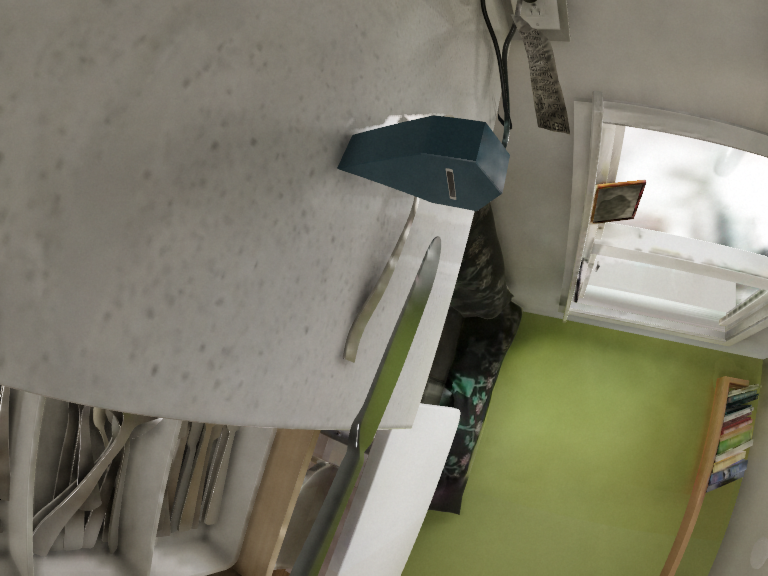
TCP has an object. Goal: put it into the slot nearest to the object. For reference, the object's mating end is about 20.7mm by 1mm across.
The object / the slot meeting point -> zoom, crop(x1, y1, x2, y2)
crop(280, 130, 560, 410)
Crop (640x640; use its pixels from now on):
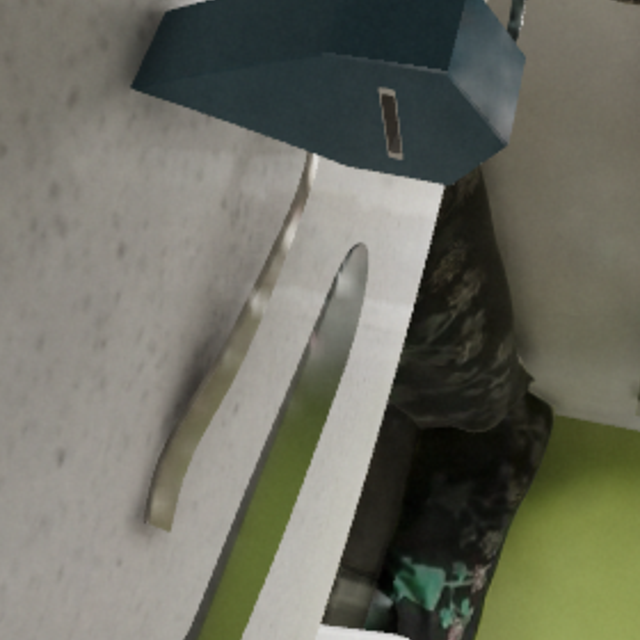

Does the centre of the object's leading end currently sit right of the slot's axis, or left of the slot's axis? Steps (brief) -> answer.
Leading end at [366, 255], slot at [391, 125]
Gap along the axis ≈ 29.6 mm
Pushed straight in, it lands at [401, 134]
Its miss has a component of 11.8 px right
Scale that way ≈ 4.7 px/mm
Offset = 11.8 / 4.7 = 2.5 mm
=> Right

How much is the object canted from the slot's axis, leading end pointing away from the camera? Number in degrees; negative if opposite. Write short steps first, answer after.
If it were straight, the object would be seen about 67° from end-on
It's seen about 43° from end-on
Its rear end leans 67 - 43 = 24° closer to the camera, so its leading end points farther from the camera
=> 24

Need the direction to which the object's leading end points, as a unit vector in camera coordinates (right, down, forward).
[0.34, -0.73, 0.59]

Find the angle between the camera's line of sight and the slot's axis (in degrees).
58 deg
